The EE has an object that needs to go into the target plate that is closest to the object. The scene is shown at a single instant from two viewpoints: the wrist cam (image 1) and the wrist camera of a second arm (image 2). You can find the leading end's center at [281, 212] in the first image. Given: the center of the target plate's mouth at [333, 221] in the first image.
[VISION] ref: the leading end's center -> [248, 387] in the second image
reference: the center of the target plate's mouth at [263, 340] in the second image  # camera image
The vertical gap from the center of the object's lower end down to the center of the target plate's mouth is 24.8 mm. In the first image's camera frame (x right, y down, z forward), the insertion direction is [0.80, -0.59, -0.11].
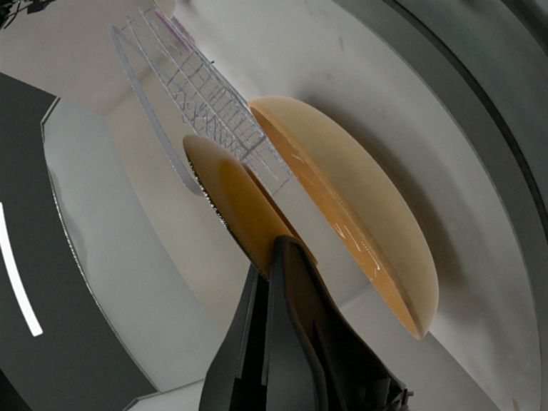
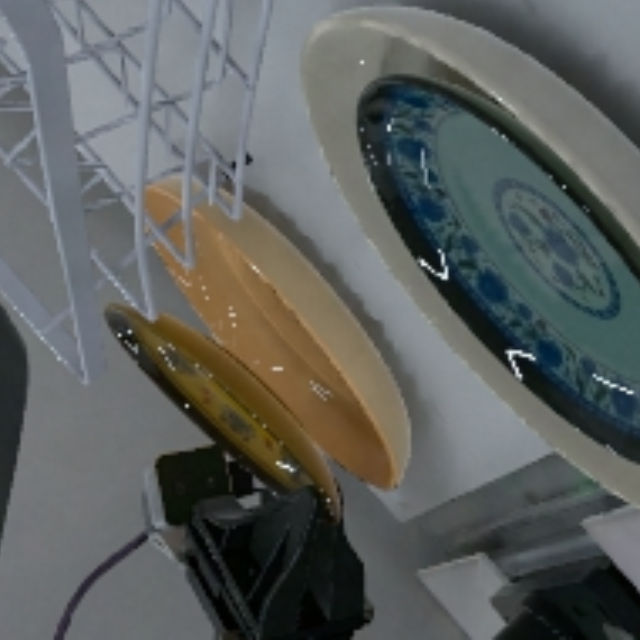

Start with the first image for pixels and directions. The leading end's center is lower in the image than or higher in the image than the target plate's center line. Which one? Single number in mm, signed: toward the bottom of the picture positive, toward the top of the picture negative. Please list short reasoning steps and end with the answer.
Leading end at [281, 212], target plate at [333, 221]
Gap along the axis ≈ 24.8 mm
Pushed straight in, it lands at [311, 189]
Its miss has a component of 38.0 px toward the top of the picture
Scale that way ≈ 1.47 px/mm
Offset = 38.0 / 1.47 = 25.9 mm
Answer: -25.9
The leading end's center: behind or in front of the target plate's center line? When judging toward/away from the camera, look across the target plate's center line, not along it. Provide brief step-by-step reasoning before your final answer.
The first image: leading end at [281, 212], target plate at [333, 221]
The second image: leading end at [248, 387], target plate at [263, 340]
Let g be the gap along the axis, d the offset away from the first image's camera, and s the offset downward in the first image
s ≈ -26.0 mm
In the first image it looks 23.9 mm out along the axis: 1.0 g + 0.05 d = 23.9
In the second image it looks 12.5 mm across the axis (down is positive): -1.0 d + 0.1 s = 12.5
Solving: g = 24.7 mm, d = -15.1 mm
Answer: In front
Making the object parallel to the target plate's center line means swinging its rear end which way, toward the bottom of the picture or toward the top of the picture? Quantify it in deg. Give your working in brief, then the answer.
Leading end at [281, 212]
20 mm back along its center line: [256, 230]
If it were straight, that would be at [257, 229]
The difference has a component of 0.3 px toward the bottom of the picture
At about 1.5 px/mm, that's 0.3 / 1.5 = 0.2 mm
Its rear end leans asin(0.2 / 20) = 1° that way, so its leading end points toward the top of the picture
Answer: Up, 1°
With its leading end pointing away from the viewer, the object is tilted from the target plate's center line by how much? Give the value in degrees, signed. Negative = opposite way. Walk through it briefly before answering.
If it were straight, the object would be seen about 96° from end-on
It's seen about 89° from end-on
Its rear end leans 96 - 89 = 7° toward the viewer, so its leading end points away from the viewer
Answer: +7
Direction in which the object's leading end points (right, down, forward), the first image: [0.81, -0.59, 0.00]
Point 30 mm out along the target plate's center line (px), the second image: [215, 380]
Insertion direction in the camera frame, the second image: [0.69, -0.59, 0.42]
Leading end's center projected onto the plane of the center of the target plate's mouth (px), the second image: [287, 353]
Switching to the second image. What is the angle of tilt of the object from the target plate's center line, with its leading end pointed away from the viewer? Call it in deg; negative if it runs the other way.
0
